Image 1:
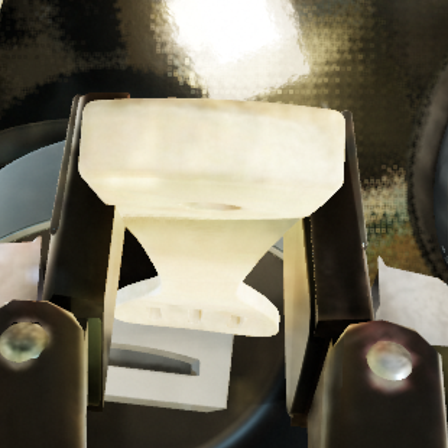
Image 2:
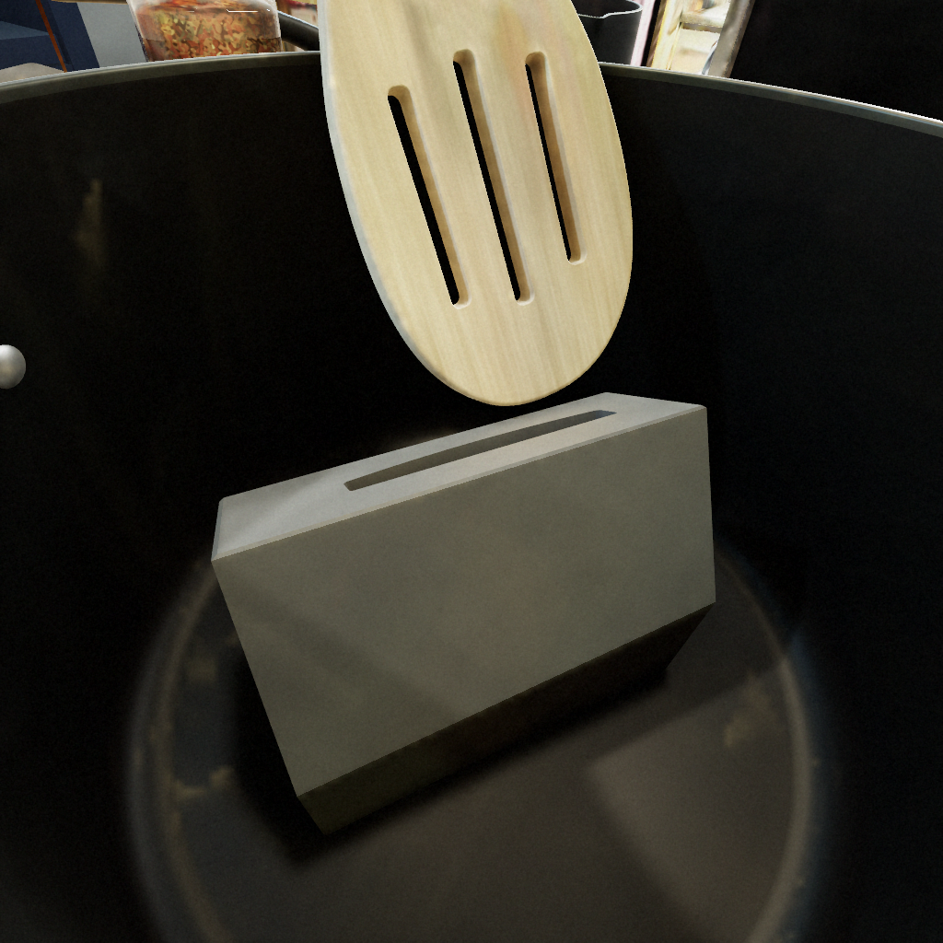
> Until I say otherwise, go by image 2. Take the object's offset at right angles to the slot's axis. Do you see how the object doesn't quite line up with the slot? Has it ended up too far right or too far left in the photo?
It's ended up too far right.

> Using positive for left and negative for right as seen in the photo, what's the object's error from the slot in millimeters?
-13.4 mm

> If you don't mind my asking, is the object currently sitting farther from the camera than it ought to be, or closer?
farther

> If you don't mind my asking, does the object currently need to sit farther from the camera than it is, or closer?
closer

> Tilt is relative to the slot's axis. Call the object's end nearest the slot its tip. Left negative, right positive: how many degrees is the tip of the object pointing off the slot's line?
6°

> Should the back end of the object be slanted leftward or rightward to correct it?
It should be slanted rightward.

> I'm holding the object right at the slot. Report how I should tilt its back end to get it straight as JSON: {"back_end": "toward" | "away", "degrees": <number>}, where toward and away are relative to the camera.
{"back_end": "away", "degrees": 7}

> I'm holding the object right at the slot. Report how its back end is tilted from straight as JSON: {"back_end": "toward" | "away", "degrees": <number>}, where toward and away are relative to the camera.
{"back_end": "toward", "degrees": 7}
